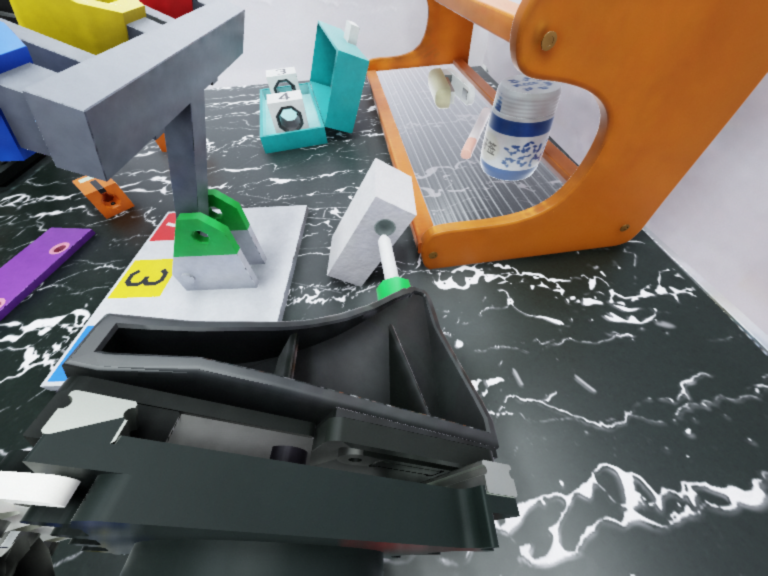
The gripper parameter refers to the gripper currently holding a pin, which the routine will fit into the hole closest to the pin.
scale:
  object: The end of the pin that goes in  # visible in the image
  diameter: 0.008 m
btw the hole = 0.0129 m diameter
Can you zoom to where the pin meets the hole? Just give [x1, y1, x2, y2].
[330, 170, 430, 270]
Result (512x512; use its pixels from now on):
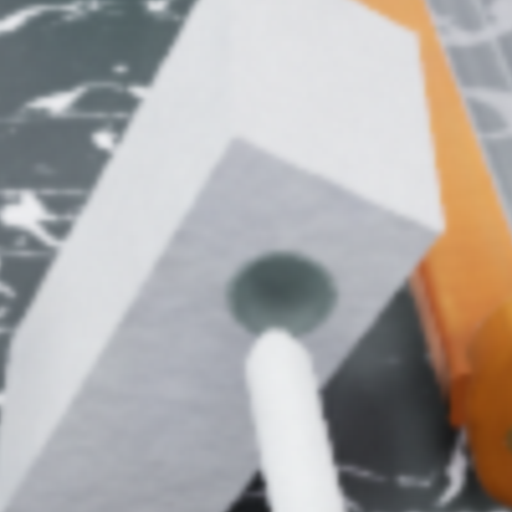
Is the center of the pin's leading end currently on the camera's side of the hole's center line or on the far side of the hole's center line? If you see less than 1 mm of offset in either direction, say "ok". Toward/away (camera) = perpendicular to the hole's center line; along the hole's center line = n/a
camera's side
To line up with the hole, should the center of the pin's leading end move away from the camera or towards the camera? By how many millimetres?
4.1 mm away
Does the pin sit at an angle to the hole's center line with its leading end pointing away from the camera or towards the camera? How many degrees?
0.1 degrees away
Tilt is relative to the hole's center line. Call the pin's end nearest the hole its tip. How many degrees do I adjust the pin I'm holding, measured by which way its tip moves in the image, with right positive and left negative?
6.7°
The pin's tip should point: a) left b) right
b
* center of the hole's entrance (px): [281, 296]
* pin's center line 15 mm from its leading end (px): [290, 426]
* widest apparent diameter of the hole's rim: 97 px
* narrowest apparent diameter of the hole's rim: 77 px
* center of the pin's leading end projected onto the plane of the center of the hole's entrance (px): [271, 271]
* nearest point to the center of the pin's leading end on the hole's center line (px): [283, 368]
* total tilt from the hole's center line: 6.7 degrees
